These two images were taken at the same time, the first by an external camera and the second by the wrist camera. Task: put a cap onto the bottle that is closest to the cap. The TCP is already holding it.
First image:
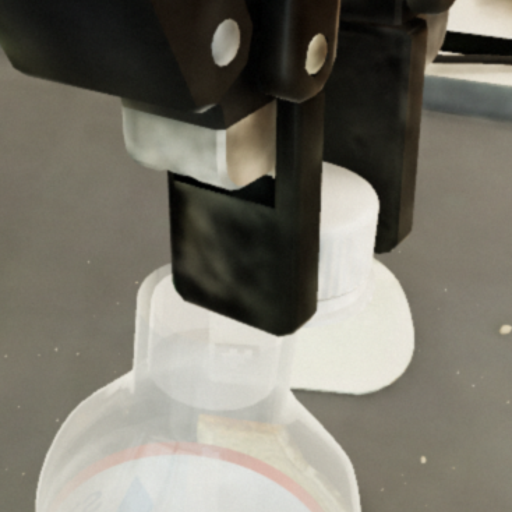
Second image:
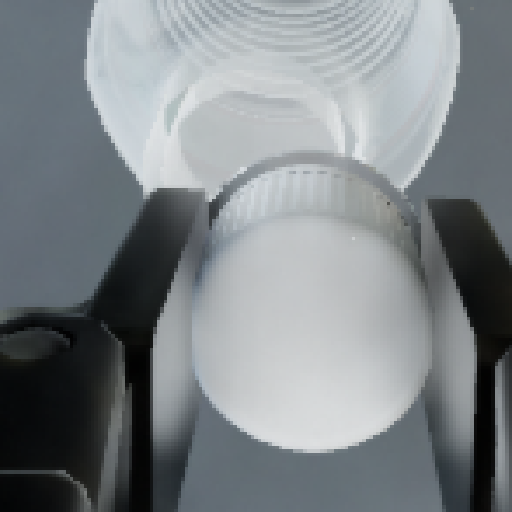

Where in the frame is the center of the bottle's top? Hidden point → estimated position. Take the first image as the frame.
(219, 303)

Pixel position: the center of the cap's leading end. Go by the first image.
(287, 281)

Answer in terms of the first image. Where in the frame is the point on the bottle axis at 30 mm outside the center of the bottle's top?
(237, 141)

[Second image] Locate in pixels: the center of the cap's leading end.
(310, 262)

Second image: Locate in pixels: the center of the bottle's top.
(253, 177)

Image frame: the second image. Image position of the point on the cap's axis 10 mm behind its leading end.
(309, 305)

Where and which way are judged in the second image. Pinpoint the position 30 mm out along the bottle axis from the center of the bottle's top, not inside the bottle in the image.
(231, 320)

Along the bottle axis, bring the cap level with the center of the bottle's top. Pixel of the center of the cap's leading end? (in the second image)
(310, 242)

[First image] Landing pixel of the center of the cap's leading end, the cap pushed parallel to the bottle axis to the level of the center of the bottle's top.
(284, 304)

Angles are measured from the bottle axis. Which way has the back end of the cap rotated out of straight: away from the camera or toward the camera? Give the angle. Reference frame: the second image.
Toward the camera, 4°

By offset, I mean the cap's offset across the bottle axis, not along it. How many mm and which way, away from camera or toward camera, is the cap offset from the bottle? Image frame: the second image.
7.6 mm away from the camera.

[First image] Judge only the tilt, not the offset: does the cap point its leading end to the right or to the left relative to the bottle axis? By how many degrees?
3 deg right
